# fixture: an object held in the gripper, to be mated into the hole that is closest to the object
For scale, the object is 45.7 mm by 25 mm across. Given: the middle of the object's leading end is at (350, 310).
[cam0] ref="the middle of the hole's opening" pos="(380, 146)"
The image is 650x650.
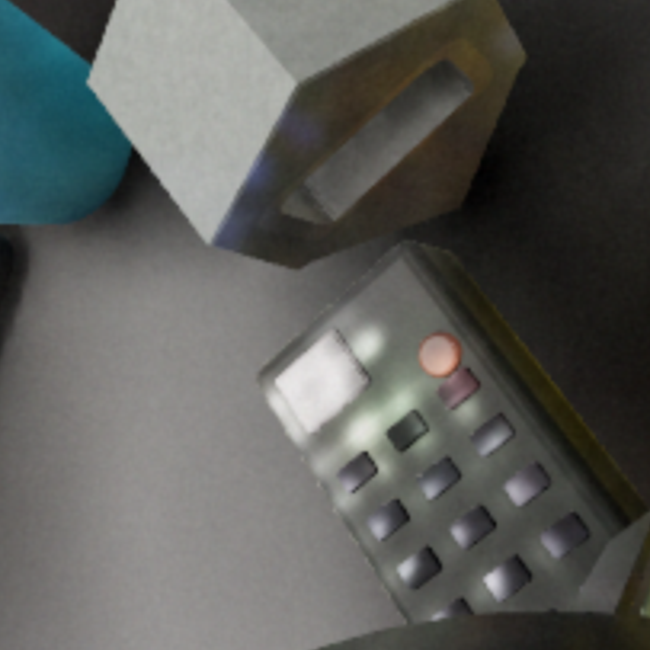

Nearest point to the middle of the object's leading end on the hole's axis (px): (452, 230)
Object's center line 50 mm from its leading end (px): (490, 512)
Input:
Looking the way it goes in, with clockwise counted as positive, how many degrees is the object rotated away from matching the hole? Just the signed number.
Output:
-4.9
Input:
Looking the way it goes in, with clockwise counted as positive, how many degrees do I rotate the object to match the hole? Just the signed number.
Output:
+4.9
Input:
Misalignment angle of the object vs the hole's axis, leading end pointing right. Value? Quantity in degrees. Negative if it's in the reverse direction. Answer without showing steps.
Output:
2.7
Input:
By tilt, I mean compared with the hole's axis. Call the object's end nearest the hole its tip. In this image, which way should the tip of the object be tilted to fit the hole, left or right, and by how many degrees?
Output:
Left, 2.7 degrees
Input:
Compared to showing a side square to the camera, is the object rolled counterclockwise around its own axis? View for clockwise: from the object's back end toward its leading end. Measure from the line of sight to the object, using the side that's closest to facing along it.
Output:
Yes
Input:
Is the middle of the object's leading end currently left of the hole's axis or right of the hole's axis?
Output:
Left
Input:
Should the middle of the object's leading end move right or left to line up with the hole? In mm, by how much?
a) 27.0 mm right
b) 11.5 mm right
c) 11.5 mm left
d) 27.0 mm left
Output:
a
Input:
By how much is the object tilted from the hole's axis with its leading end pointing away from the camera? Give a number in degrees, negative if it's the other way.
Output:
5.9
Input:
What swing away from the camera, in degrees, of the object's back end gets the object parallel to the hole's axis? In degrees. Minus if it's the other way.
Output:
5.9
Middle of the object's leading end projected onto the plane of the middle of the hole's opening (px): (282, 222)
